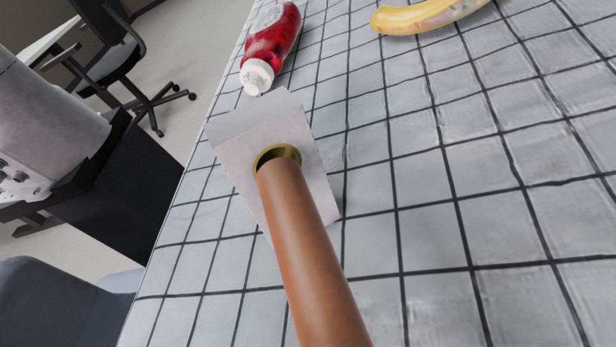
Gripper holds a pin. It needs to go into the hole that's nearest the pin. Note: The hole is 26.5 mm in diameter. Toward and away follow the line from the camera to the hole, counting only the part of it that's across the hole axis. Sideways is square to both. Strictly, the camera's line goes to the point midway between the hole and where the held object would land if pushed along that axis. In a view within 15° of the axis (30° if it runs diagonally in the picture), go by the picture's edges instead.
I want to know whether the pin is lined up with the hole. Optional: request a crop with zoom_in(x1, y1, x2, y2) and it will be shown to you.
zoom_in(190, 120, 400, 330)
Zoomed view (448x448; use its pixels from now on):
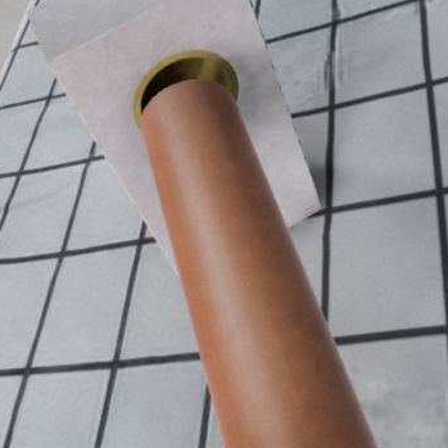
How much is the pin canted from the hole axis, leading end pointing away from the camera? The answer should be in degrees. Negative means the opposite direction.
-5.1
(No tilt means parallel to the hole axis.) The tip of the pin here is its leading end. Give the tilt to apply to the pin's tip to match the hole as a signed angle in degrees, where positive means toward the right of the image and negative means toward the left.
-9.6°
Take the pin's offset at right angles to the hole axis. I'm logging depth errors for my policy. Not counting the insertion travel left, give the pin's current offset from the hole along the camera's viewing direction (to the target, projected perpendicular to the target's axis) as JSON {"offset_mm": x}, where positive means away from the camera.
{"offset_mm": -2.7}
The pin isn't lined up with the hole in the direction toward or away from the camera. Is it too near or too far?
Too near
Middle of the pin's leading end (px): (188, 115)
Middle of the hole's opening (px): (187, 99)
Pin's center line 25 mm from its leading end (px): (211, 184)
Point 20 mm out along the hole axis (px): (213, 139)
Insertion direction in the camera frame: [-0.40, -0.53, 0.75]
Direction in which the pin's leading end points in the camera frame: [-0.29, -0.66, 0.69]
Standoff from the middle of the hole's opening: 9.3 mm
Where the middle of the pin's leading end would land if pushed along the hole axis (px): (176, 97)
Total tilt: 10.9°
